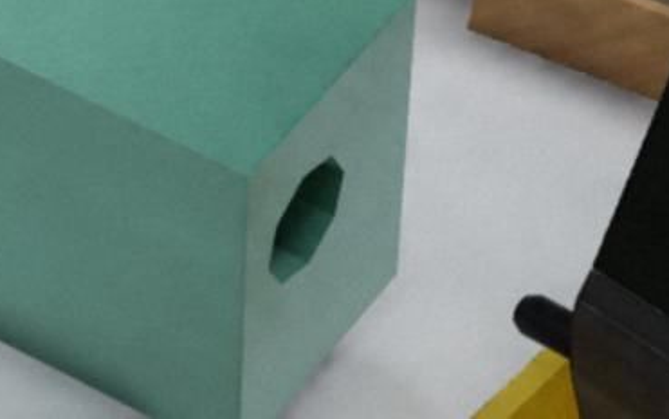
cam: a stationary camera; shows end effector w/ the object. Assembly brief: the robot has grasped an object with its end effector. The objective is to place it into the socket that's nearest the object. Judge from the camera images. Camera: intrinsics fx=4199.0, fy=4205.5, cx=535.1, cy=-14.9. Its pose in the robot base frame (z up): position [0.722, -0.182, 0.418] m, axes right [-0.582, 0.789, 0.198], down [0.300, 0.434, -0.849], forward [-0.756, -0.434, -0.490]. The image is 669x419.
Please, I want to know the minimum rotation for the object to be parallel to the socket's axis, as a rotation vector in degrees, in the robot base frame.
[1, 0, 3]

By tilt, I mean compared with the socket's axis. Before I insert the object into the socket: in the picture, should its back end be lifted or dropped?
Lifted

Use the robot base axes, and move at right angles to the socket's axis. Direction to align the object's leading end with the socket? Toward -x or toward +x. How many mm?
+x, 2 mm

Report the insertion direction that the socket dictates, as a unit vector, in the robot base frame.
[0.14, -0.99, 0.00]

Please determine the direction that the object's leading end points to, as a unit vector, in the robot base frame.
[0.09, -1.00, 0.01]

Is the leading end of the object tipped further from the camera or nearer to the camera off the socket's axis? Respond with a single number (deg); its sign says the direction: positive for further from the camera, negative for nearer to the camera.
2.0

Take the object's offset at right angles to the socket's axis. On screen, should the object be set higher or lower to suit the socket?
lower

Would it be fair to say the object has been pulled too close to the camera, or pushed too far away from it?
pushed

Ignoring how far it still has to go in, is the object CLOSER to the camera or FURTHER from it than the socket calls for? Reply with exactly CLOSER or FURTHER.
FURTHER
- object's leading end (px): (519,308)
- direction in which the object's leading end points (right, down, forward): [-0.83, -0.42, 0.36]
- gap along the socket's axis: 32 mm
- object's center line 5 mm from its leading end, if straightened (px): (552,323)
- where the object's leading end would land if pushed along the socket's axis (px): (315,210)
